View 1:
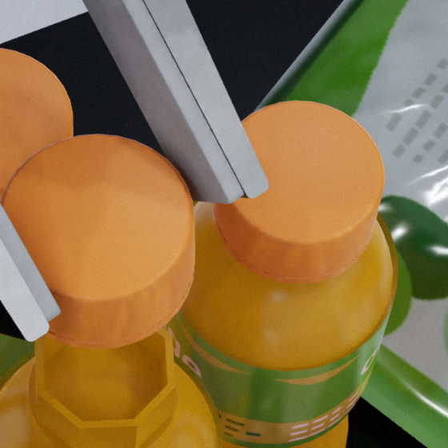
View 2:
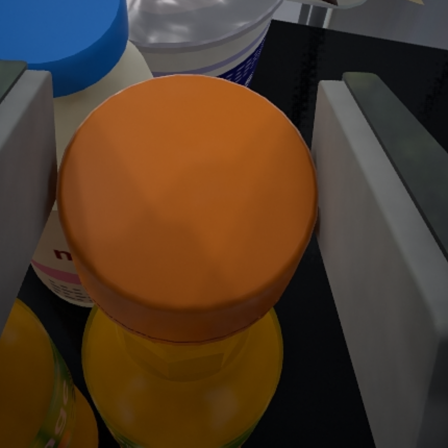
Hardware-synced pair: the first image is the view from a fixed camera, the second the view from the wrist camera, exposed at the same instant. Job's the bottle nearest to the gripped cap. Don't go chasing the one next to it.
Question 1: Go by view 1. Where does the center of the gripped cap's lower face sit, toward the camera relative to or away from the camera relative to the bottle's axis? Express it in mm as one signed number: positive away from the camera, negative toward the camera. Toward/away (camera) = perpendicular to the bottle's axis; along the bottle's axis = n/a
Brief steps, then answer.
View 1: bottom at x=98, y=265, bottle at x=105, y=363
View 2: bottom at x=185, y=231, bottle at x=184, y=292
Let g be the gap along the axis, d the offset away from view 1's camera, and s the offset to the right in view 1
s ≈ -2.0 mm
In view 1 it looks 16.6 mm out along the axis: 0.4 g + 0.92 d + 0.01 s = 16.6
In view 2 it looks 8.5 mm out along the axis: 0.32 g - 0.74 d + 0.6 s = 8.5
Solving: g = 35.9 mm, d = 2.4 mm
Answer: 2.4
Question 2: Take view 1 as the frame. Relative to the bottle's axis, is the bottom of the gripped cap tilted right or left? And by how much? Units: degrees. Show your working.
Bottom at x=98, y=265
10 mm back along its center line: x=97, y=236
If it were straight, that would be at x=100, y=238
The difference has a component of 2.8 px left
At about 6.07 px/mm, that's 2.8 / 6.07 = 0.5 mm
Its top leans asin(0.5 / 10) = 3° that way, so its bottom points right
Answer: 3 degrees right
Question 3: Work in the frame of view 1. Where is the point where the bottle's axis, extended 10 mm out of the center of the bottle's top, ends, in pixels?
x=106, y=341
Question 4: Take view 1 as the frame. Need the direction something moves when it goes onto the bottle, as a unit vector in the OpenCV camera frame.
[-0.14, 0.46, 0.88]
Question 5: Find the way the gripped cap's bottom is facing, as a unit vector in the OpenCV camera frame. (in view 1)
[-0.09, 0.49, 0.87]
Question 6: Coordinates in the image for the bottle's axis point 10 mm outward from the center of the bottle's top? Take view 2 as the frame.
x=184, y=273
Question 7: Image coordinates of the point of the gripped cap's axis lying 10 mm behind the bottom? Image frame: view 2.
x=187, y=204
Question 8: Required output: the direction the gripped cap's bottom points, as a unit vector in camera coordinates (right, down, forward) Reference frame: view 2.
[-0.06, 0.46, 0.89]
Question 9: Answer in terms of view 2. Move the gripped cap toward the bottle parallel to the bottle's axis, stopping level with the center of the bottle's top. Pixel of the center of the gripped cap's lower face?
x=184, y=308
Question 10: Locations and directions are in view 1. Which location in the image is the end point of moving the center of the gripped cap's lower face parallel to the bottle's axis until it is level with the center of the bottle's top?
x=94, y=350
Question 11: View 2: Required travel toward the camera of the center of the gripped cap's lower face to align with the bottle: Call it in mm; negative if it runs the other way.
-3.2
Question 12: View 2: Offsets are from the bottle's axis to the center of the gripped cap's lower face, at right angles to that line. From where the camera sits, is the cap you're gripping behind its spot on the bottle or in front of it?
In front
